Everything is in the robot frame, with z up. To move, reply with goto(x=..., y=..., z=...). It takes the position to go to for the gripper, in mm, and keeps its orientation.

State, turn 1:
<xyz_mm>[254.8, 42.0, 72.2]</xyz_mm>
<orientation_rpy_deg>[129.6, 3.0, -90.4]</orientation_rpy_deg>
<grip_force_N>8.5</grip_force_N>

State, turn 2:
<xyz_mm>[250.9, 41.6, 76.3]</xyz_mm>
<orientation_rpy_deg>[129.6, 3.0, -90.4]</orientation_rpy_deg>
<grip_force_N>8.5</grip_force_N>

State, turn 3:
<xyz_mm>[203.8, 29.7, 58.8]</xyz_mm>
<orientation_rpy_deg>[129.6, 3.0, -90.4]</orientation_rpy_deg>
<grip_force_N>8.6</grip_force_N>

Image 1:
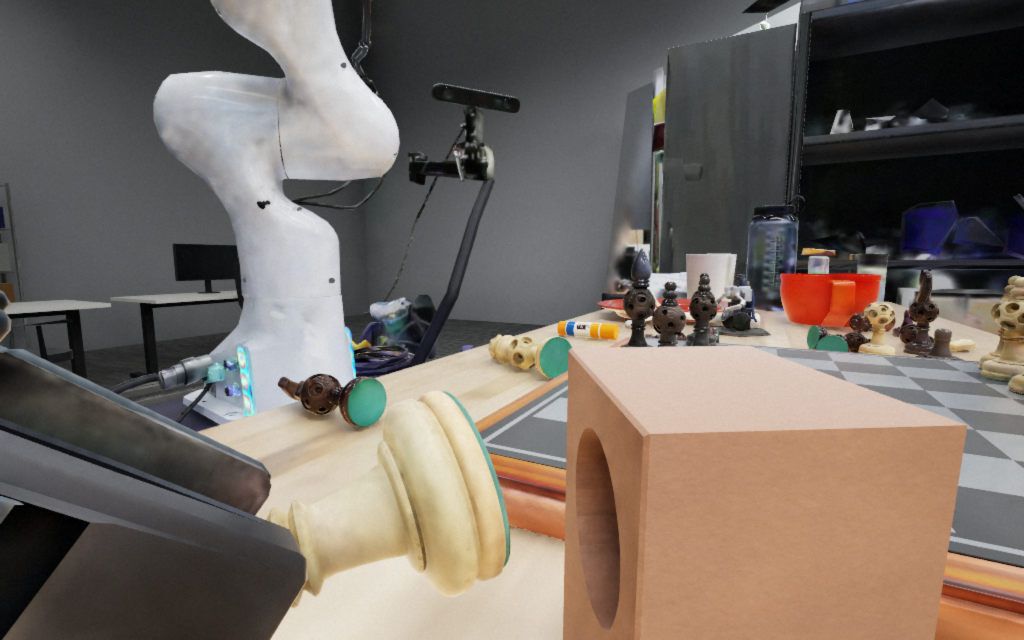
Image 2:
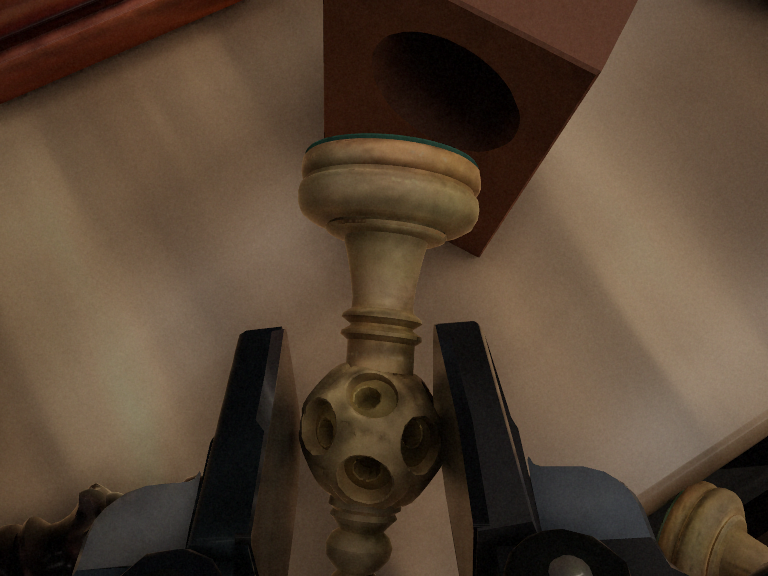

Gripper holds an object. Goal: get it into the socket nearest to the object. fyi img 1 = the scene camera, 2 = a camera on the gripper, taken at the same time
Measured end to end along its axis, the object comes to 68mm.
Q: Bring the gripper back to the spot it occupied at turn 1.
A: goto(x=254.8, y=42.0, z=72.2)
